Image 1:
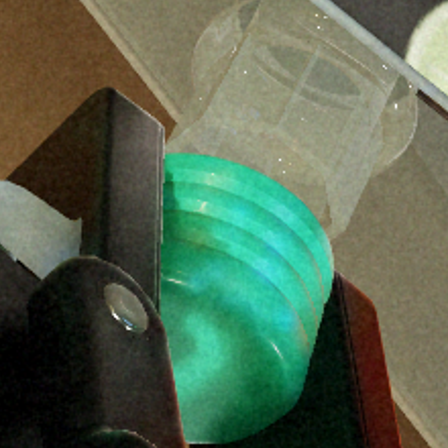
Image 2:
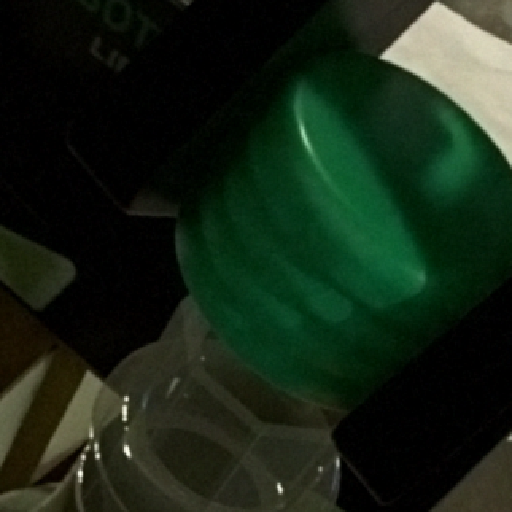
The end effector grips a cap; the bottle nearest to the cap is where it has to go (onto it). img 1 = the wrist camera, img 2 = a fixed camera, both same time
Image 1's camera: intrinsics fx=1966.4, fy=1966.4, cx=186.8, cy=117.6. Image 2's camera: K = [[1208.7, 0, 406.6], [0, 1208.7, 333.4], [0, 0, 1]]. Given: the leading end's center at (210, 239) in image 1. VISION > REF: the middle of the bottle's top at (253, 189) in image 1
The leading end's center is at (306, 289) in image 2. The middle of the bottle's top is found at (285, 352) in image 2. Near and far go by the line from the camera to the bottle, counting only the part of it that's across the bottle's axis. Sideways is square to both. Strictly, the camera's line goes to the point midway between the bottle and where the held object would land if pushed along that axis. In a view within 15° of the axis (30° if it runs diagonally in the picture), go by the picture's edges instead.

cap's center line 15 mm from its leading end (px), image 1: (172, 352)
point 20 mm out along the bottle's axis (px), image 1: (182, 328)
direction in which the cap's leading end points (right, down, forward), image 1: [0.25, -0.68, 0.69]
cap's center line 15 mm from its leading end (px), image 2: (408, 178)
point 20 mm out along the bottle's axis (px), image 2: (387, 204)
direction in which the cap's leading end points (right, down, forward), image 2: [-0.58, 0.56, 0.60]
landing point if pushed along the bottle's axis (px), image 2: (268, 346)
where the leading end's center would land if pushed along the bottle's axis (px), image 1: (238, 184)

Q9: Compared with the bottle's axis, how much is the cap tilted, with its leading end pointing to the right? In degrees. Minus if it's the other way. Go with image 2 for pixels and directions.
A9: -7

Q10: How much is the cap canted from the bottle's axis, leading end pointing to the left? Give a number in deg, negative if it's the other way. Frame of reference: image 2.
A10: 7

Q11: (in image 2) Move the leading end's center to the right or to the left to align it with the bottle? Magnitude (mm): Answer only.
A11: right, 2 mm

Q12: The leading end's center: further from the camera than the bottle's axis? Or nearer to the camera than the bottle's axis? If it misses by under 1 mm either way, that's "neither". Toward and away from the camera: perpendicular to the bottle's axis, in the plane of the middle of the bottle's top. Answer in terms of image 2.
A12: neither

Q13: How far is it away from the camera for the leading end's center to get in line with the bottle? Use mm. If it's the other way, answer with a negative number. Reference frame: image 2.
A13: 1
